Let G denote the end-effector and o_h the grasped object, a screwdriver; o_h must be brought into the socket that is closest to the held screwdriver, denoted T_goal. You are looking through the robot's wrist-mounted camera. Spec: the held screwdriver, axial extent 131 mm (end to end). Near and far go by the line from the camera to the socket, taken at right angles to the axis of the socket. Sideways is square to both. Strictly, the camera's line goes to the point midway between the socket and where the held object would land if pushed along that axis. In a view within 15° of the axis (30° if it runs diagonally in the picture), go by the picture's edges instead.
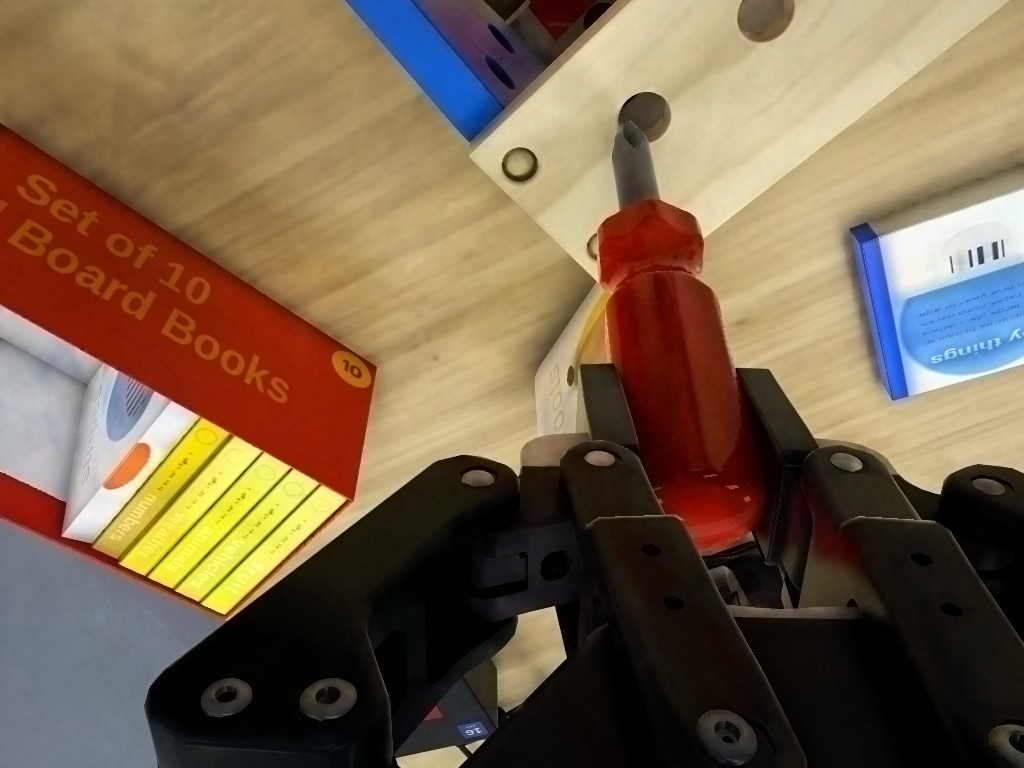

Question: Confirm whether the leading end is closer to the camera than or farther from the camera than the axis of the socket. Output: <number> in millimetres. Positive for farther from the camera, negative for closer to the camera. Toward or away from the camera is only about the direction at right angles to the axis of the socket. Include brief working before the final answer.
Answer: Leading end at [626, 126], socket at [644, 118]
Gap along the axis ≈ 6.3 mm
Pushed straight in, it lands at [623, 117]
Its miss has a component of 9.2 px closer to the camera
Scale that way ≈ 3.38 px/mm
Offset = 9.2 / 3.38 = 2.7 mm
Final answer: -2.7

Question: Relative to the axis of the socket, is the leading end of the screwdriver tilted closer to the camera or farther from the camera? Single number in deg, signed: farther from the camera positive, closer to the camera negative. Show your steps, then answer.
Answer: Leading end at [626, 126]
50 mm back along its center line: [645, 236]
If it were straight, that would be at [654, 206]
The difference has a component of 25.8 px farther from the camera
At about 3.82 px/mm, that's 25.8 / 3.82 = 6.8 mm
Its back end leans asin(6.8 / 50) = 8° that way, so its leading end points closer to the camera
Final answer: -8

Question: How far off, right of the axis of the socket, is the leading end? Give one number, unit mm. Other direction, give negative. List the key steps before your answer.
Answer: Leading end at [626, 126], socket at [644, 118]
Gap along the axis ≈ 6.3 mm
Pushed straight in, it lands at [623, 117]
Its miss has a component of 19.9 px left
Scale that way ≈ 3.66 px/mm
Offset = 19.9 / 3.66 = 5.4 mm
Final answer: -5.4

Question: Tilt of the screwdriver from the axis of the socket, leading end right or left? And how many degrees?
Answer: 5° right
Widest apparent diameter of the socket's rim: 55 px
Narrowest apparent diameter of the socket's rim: 49 px
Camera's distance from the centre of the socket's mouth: 25.5 cm
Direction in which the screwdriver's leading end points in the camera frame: [0.00, -0.72, 0.69]
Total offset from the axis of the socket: 6.1 mm
